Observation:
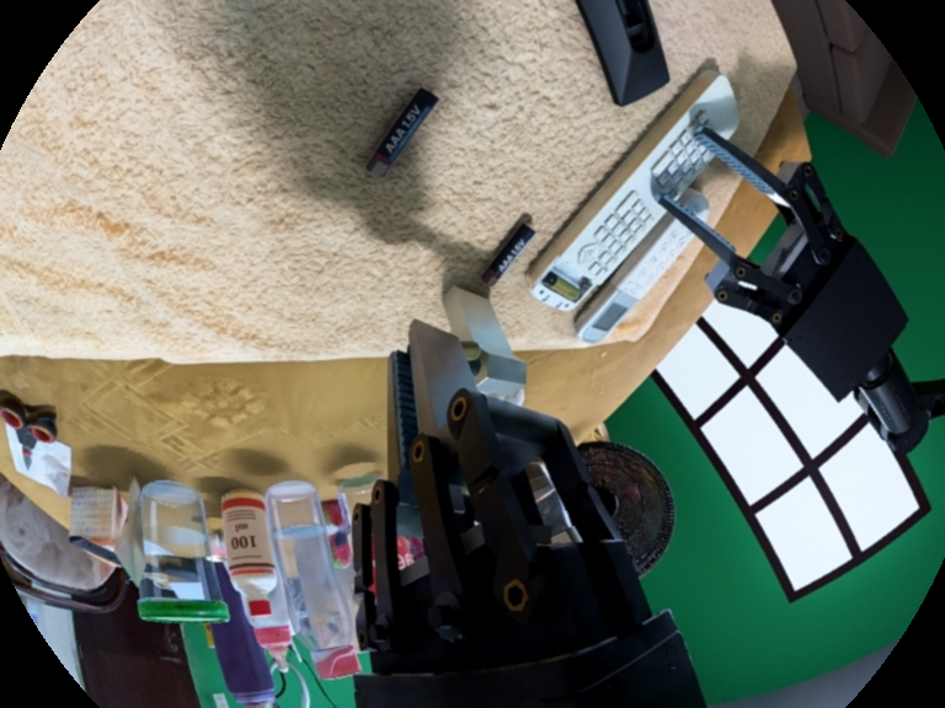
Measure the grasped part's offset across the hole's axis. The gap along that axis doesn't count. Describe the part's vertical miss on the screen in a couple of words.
Too far up
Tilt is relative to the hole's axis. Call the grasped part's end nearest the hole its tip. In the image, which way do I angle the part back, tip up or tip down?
Tip down
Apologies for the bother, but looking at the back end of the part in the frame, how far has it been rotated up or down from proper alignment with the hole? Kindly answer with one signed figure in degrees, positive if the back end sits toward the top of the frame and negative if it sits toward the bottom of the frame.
-9.8°
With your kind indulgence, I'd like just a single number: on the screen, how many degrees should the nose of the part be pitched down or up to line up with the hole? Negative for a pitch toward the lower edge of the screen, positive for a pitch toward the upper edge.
-9.8°
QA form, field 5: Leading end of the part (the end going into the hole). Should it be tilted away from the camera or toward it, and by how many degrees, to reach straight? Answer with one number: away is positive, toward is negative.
-11.0°
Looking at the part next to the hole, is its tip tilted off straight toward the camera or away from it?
Its tip is tilted off away from the camera.
